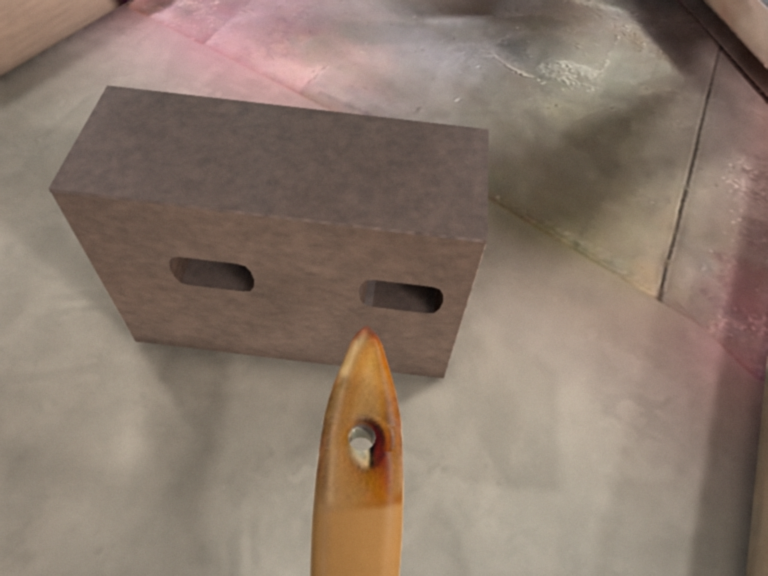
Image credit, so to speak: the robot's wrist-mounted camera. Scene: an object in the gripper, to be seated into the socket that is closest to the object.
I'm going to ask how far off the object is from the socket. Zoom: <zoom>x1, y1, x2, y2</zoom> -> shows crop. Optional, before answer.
<zoom>150, 116, 610, 576</zoom>
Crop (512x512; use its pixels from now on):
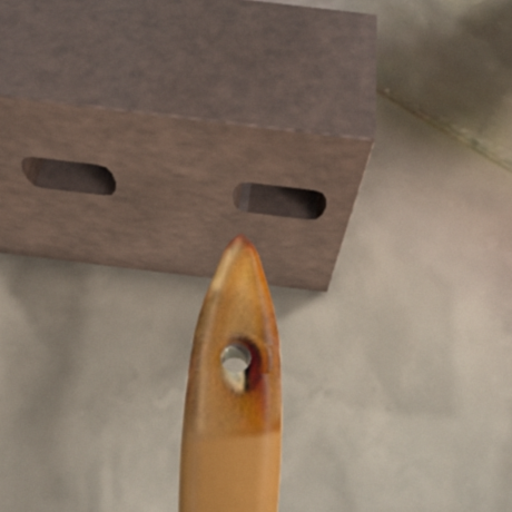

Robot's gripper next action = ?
Tilt the object's tail end 4° left, pivoting on its leading end. Shift the object 0.008 m right and 0.009 m to the far side. Then slide it straight in.

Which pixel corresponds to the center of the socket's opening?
(279, 201)

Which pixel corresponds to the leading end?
(241, 236)

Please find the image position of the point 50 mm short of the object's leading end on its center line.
(230, 452)

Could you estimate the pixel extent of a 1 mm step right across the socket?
3.7

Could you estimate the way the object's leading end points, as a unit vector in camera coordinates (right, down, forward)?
[0.03, -0.83, 0.56]

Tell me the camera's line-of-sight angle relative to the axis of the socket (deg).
56°

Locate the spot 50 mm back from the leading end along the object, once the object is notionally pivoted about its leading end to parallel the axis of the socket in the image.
(211, 449)

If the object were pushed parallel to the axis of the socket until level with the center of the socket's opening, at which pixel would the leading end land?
(249, 178)
